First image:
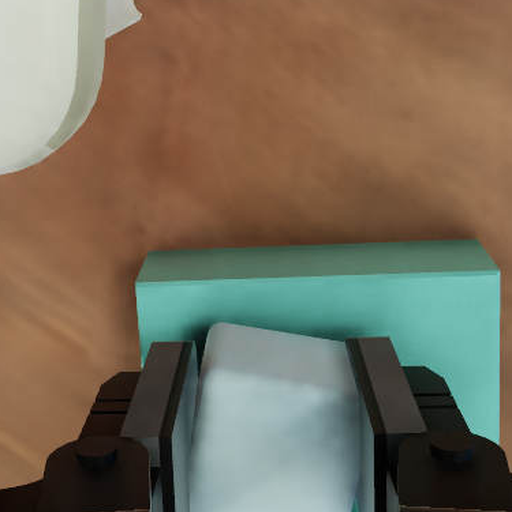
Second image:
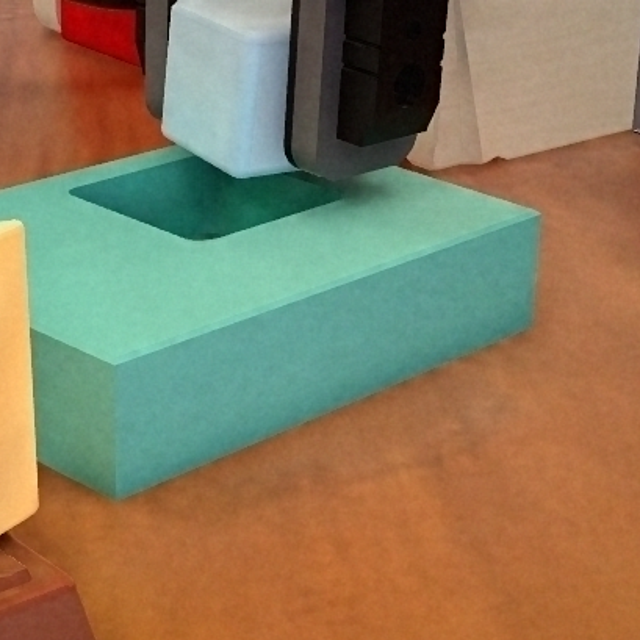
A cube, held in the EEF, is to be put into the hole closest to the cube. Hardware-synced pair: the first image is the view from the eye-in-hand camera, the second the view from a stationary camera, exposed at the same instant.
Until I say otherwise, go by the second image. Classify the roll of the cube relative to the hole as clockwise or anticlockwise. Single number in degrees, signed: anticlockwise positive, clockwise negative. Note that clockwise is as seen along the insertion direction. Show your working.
Across its leading end, its midline runs from (194, 159) to (342, 139)
Matched to the hole, that would run from (207, 165) to (329, 133)
So it's rolled about 14° clockwise
Final answer: -14
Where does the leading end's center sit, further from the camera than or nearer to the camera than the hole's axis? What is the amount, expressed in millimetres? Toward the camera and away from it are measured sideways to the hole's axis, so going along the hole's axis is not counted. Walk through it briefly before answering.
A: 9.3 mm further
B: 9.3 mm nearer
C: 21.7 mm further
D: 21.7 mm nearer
The second image: leading end at (270, 148), hole at (206, 194)
The first image: leading end at (270, 400), hole at (273, 461)
Let g be the gap along the axis, d the offset away from the second image's camera, and s the offset to the right in the second image
s ≈ 9.5 mm
In the second image it looks 7.1 mm out along the axis: 0.95 g + 0.32 d - 0.01 s = 7.1
In the first image it looks -9.5 mm out along the axis: 0.48 g - 0.59 d - 0.65 s = -9.5
Solving: g = 4.5 mm, d = 9.3 mm
Final answer: A
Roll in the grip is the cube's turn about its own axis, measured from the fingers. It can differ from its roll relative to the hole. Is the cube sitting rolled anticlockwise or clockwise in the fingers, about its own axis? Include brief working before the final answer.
Across its leading end, its midline runs from (194, 159) to (342, 139)
Square in the fingers, that would run from (207, 164) to (329, 134)
So it's rolled about 14° clockwise
Final answer: clockwise
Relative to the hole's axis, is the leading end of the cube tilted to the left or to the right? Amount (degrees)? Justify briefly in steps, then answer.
Leading end at (270, 148)
20 mm back along its center line: (274, 20)
If it were straight, that would be at (273, 20)
The difference has a component of 1.7 px to the right
At about 6.71 px/mm, that's 1.7 / 6.71 = 0.3 mm
Its tail end leans asin(0.3 / 20) = 1° that way, so its leading end points to the left
Final answer: left, 1 degree
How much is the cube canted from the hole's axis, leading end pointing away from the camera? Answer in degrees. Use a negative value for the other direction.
0
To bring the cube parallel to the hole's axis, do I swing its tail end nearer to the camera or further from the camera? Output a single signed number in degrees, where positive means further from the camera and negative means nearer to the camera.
0
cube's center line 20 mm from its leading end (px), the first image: (271, 460)
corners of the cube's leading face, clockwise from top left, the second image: (155, 136), (300, 118), (385, 161), (235, 183)
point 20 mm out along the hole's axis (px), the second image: (207, 63)
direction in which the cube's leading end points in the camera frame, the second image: [-0.06, 0.92, 0.38]
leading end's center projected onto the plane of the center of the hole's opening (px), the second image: (269, 176)
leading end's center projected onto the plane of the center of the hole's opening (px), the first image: (270, 389)
